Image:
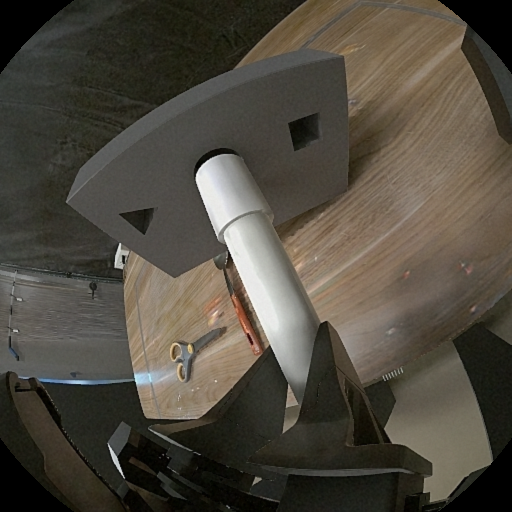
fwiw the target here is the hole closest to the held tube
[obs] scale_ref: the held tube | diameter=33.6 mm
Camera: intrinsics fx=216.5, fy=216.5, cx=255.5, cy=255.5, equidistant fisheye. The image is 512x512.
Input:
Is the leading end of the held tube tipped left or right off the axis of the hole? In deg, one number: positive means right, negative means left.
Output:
0
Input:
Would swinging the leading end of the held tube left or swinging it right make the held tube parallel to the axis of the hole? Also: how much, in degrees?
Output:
0°
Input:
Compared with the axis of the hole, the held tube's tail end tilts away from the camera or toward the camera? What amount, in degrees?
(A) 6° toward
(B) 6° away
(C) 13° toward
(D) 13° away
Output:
D
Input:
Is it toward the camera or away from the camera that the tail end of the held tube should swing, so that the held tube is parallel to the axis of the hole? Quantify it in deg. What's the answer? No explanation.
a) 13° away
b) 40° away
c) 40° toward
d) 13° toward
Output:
d
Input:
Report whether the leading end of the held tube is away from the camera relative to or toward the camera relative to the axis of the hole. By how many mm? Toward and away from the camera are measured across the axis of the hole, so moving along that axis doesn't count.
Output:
toward, 2.3 mm
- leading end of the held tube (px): (220, 173)
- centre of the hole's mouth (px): (219, 171)
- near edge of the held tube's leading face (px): (213, 157)
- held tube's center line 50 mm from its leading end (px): (250, 237)
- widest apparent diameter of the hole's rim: 53 px
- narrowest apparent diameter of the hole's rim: 42 px
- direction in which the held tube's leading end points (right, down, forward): [-0.40, -0.86, 0.30]
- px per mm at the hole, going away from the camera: 1.2
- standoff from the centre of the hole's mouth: 6.3 mm
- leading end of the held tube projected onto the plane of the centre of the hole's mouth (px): (218, 168)
